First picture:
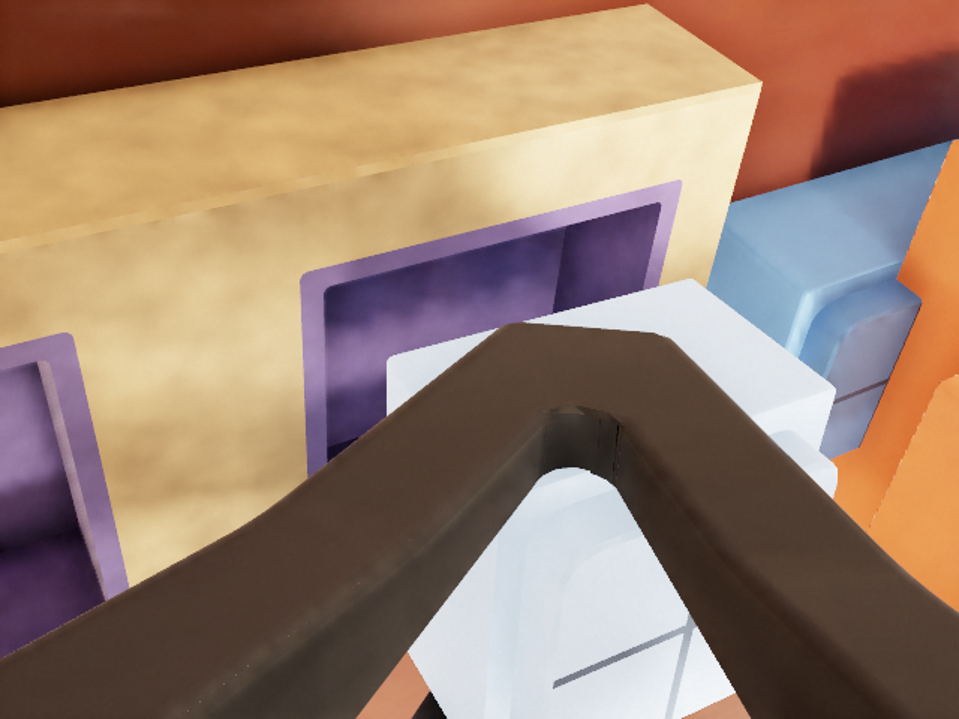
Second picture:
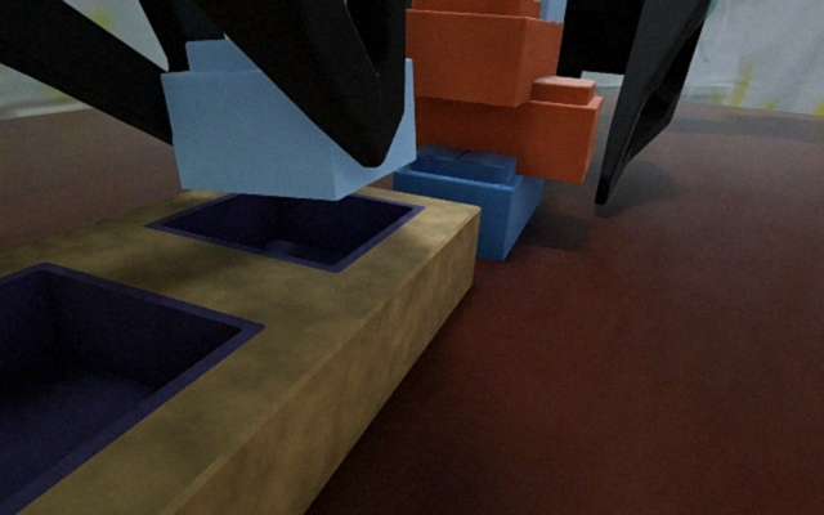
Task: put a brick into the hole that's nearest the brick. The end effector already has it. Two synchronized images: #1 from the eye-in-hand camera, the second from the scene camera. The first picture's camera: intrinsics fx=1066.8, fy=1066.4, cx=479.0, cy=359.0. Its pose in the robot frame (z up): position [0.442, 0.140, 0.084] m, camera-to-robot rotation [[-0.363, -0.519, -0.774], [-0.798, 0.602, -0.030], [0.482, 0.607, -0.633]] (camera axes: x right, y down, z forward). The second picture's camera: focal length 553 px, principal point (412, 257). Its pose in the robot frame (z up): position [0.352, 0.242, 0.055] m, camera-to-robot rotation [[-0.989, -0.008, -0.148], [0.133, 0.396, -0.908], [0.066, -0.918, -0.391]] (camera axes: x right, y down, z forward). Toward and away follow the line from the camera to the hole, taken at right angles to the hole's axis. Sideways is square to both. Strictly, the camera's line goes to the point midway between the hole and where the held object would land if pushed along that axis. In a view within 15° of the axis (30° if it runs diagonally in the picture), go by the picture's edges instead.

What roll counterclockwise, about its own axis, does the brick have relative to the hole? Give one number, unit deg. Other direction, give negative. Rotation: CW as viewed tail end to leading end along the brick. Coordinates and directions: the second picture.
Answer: -1.4

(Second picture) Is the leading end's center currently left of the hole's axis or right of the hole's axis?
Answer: Right

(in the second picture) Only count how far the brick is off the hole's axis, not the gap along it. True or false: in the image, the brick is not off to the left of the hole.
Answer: True

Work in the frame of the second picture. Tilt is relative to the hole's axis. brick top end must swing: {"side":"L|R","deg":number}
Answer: {"side":"R","deg":6.0}

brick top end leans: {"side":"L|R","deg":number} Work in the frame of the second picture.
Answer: {"side":"L","deg":6.0}

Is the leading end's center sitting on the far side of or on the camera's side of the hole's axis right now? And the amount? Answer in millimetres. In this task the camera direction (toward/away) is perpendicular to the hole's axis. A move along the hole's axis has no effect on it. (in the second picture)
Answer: 0.5 mm to the camera's side

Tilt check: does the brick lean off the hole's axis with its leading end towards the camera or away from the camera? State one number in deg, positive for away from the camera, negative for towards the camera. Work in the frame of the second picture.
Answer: -2.8

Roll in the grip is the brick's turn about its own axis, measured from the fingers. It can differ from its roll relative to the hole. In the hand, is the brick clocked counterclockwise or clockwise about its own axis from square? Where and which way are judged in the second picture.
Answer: Clockwise
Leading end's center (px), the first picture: (536, 452)
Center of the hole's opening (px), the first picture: (489, 385)
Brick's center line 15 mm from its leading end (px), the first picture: (625, 554)
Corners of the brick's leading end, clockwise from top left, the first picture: (385, 356), (693, 276), (647, 524), (387, 620)
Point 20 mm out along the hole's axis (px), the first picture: (599, 526)
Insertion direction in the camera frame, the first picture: [-0.48, -0.61, 0.63]
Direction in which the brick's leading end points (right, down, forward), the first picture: [-0.47, -0.52, 0.71]
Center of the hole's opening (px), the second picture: (298, 215)
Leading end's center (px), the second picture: (307, 173)
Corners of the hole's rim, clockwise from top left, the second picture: (158, 224), (274, 181), (414, 207), (332, 266)
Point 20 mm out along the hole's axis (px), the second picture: (296, 110)
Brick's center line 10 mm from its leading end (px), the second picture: (300, 119)
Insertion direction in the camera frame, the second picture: [-0.07, 0.92, 0.39]
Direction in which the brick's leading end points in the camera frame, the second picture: [0.04, 0.93, 0.37]
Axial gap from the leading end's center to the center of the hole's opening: 8.6 mm
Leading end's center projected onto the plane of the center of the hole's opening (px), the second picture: (307, 216)
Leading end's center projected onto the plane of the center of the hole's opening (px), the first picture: (492, 396)
